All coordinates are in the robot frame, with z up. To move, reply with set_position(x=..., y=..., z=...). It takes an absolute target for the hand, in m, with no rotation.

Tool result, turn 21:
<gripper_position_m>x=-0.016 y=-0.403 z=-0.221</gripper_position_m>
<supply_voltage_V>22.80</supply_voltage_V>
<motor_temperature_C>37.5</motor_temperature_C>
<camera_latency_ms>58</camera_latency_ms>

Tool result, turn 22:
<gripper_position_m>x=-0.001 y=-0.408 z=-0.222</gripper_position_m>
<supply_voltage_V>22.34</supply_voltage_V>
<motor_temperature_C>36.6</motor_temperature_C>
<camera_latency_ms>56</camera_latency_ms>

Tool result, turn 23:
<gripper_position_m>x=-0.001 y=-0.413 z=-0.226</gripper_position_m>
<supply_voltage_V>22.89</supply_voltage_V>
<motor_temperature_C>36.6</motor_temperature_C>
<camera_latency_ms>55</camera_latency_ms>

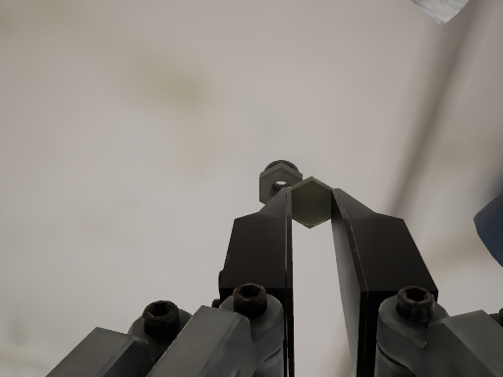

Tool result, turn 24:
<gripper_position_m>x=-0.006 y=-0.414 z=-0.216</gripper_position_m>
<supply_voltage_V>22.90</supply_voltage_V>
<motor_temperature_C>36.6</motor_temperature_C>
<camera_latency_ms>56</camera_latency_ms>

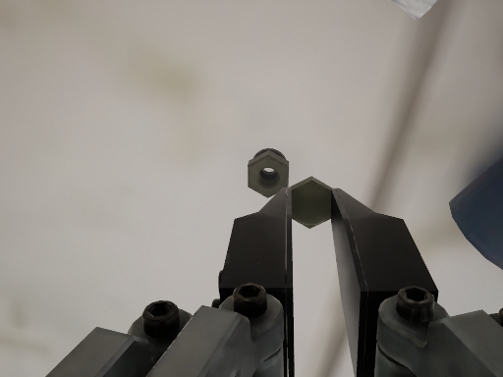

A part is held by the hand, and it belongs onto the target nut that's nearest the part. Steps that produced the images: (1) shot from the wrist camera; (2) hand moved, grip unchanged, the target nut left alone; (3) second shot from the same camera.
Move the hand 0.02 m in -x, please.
set_position(x=-0.026, y=-0.414, z=-0.216)

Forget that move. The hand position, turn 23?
x=-0.001 y=-0.413 z=-0.226
